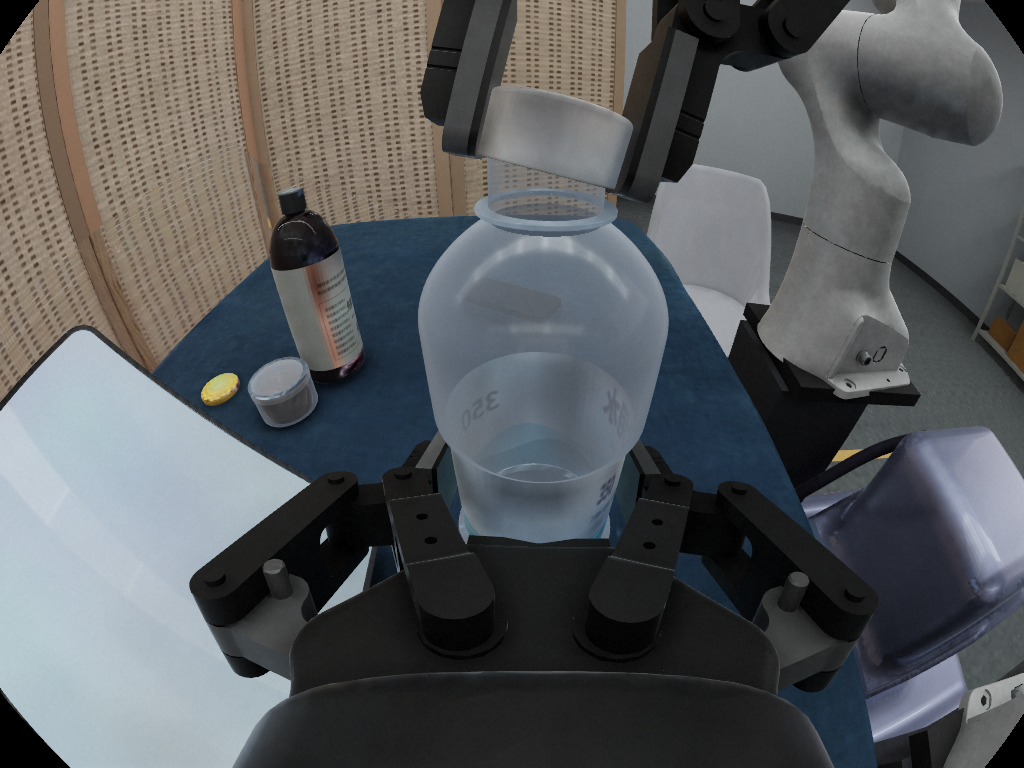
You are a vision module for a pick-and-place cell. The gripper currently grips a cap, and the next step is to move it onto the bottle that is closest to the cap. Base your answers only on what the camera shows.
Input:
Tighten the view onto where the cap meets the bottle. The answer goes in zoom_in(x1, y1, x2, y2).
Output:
zoom_in(420, 20, 690, 290)
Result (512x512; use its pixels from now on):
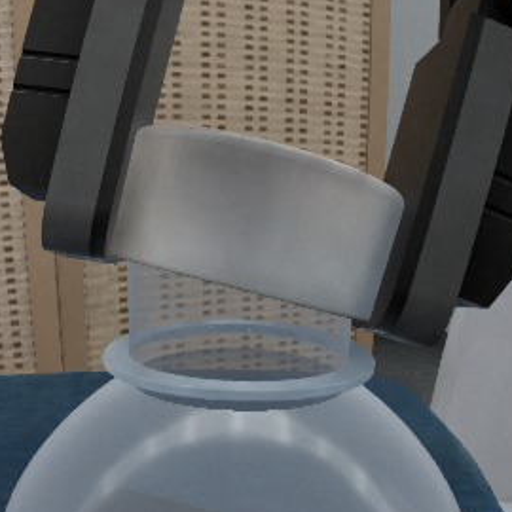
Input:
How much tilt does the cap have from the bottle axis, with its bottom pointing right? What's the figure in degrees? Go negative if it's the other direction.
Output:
-13.8
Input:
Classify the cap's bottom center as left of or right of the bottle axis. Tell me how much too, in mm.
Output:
0 mm
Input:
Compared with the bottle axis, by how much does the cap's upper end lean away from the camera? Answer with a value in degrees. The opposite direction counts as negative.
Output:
8.1
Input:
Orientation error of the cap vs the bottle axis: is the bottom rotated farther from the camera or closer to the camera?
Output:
Closer
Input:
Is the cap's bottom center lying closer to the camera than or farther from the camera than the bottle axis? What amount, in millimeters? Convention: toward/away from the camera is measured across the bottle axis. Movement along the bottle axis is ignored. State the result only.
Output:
0 mm
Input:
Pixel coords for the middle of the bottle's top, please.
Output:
(239, 348)
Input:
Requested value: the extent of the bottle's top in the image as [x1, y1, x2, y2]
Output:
[103, 318, 375, 389]
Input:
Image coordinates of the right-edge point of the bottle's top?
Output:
(374, 355)
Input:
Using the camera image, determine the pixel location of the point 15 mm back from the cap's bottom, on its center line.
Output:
(273, 158)
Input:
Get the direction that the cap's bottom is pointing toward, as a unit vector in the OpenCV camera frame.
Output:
[-0.23, 0.82, 0.53]
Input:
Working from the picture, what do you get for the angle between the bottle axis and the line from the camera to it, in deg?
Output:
74.8 degrees
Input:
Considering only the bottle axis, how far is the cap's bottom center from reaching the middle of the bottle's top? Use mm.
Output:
8 mm
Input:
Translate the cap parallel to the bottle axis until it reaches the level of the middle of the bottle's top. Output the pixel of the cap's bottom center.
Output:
(237, 348)
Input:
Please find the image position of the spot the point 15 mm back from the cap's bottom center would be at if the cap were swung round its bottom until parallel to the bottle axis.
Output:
(240, 152)
